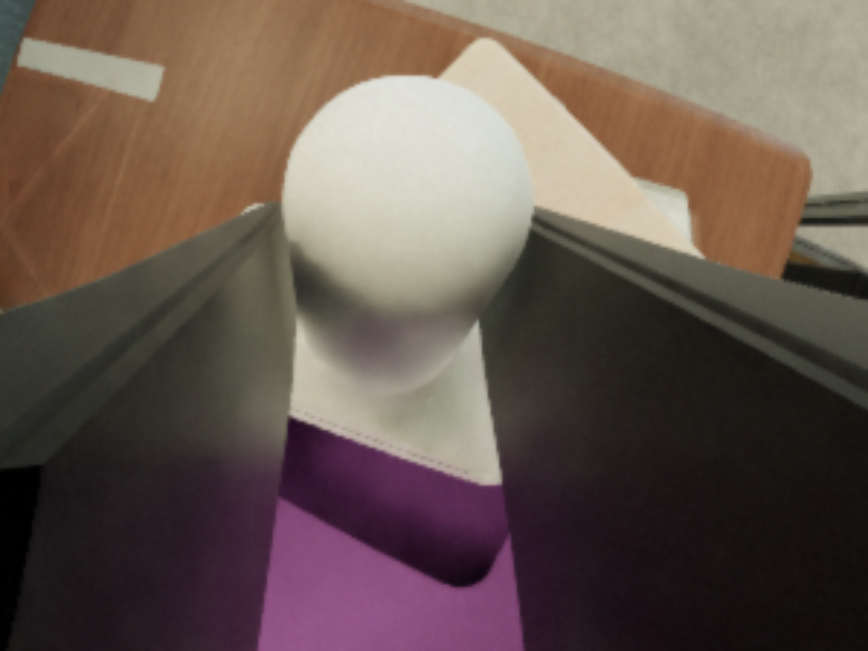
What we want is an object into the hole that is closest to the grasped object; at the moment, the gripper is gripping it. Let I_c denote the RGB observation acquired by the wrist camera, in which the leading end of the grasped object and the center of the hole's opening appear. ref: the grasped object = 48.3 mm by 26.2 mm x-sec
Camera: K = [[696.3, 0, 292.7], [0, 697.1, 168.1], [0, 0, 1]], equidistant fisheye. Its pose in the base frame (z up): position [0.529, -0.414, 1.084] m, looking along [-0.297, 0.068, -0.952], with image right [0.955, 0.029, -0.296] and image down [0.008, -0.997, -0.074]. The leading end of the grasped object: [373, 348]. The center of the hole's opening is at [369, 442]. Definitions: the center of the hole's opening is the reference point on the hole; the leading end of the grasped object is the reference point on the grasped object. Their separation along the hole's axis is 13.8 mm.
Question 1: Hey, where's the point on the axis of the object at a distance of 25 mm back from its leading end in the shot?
[388, 286]
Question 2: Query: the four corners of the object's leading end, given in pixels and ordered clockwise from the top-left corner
[252, 212], [559, 319], [507, 494], [176, 369]
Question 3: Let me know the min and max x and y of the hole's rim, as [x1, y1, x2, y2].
[191, 306, 559, 598]
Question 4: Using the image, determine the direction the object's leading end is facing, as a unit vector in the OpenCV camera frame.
[0.04, 0.50, 0.87]
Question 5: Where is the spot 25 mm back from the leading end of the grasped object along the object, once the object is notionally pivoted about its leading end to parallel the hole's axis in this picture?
[341, 258]
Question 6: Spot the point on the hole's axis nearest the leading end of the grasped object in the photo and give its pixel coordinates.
[355, 415]
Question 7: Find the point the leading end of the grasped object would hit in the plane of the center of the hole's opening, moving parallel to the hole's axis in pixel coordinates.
[385, 382]
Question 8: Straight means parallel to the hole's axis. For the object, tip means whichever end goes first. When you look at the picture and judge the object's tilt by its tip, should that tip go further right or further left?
The tip should go further right.
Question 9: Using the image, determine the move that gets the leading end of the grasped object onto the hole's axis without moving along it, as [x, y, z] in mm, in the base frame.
[-1.0, -8.3, 5.4]
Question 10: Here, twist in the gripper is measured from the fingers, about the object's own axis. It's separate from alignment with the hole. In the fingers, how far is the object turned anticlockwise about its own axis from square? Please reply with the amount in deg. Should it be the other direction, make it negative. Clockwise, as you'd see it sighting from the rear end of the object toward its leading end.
-21
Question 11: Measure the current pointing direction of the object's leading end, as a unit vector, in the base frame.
[-0.21, -0.44, -0.88]
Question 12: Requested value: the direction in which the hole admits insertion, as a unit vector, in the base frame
[0.00, -0.54, -0.84]
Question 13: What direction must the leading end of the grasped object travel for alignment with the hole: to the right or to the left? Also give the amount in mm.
6 mm left
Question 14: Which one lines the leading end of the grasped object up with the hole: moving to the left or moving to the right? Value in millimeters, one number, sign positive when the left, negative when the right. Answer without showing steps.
6
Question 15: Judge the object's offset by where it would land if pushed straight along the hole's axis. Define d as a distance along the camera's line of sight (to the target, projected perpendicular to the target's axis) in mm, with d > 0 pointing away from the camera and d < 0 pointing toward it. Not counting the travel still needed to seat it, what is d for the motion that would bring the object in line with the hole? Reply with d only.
-8
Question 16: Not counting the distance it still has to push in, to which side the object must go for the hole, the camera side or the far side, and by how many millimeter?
To the camera side, 8 mm.
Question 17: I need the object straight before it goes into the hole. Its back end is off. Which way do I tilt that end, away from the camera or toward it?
Away from the camera.
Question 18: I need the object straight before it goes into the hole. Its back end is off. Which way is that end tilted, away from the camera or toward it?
Toward the camera.
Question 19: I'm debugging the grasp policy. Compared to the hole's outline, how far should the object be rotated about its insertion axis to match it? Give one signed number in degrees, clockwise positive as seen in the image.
8°
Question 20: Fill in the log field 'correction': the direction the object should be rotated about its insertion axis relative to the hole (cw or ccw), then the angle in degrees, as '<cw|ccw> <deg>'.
cw 8
